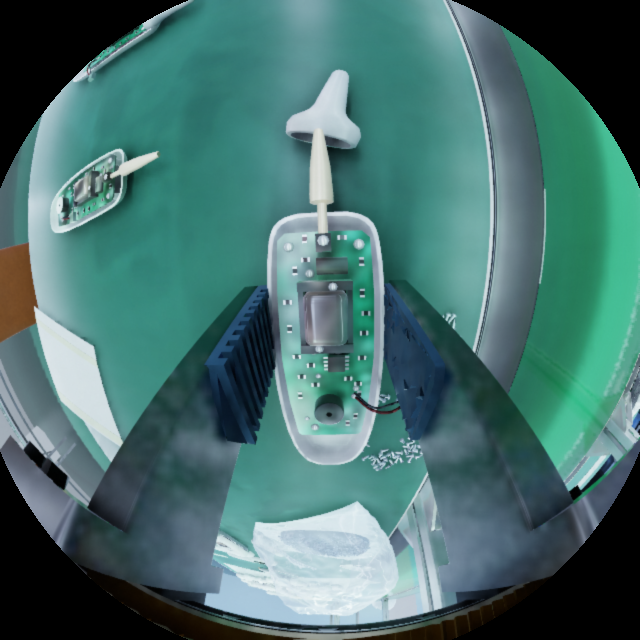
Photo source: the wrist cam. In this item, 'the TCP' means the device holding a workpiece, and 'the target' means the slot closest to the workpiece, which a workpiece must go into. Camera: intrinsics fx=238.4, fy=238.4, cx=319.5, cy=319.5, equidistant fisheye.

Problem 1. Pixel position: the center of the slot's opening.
[320, 139]

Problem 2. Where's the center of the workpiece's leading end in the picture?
[318, 130]

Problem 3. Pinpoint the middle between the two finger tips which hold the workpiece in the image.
[326, 316]

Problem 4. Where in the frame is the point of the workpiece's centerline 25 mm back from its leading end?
[321, 203]

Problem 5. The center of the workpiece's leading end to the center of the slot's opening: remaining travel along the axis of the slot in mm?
2.5 mm

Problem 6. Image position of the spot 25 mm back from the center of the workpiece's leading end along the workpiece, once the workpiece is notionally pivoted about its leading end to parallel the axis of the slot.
[298, 203]

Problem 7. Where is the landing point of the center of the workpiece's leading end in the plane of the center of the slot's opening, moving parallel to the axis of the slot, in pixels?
[320, 124]

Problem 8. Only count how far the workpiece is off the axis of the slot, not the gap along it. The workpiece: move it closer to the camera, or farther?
Farther

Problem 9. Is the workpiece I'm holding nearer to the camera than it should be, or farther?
It's nearer than it should be.

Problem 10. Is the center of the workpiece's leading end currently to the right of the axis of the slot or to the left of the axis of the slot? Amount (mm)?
1.5 mm left

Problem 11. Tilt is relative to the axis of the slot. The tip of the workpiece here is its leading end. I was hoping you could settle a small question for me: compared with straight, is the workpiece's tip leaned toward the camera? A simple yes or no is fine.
No

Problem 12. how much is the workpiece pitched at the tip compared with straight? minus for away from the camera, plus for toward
-9°
